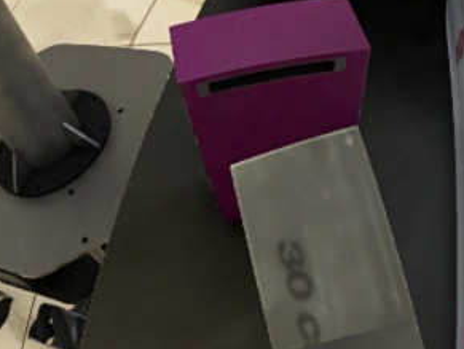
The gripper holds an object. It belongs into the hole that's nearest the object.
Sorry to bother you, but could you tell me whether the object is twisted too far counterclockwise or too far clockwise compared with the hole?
Counterclockwise
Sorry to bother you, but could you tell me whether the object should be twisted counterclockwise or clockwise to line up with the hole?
Clockwise
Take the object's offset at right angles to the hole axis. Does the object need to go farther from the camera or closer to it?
Farther from the camera, by 3.9 mm.
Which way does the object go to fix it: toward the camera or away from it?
Away from the camera, 3.9 mm.
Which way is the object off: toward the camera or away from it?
Toward the camera, 3.9 mm.
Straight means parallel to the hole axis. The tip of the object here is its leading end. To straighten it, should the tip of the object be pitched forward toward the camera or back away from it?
The tip should be pitched back away from the camera.
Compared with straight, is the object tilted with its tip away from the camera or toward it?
It's tilted with its tip toward the camera.
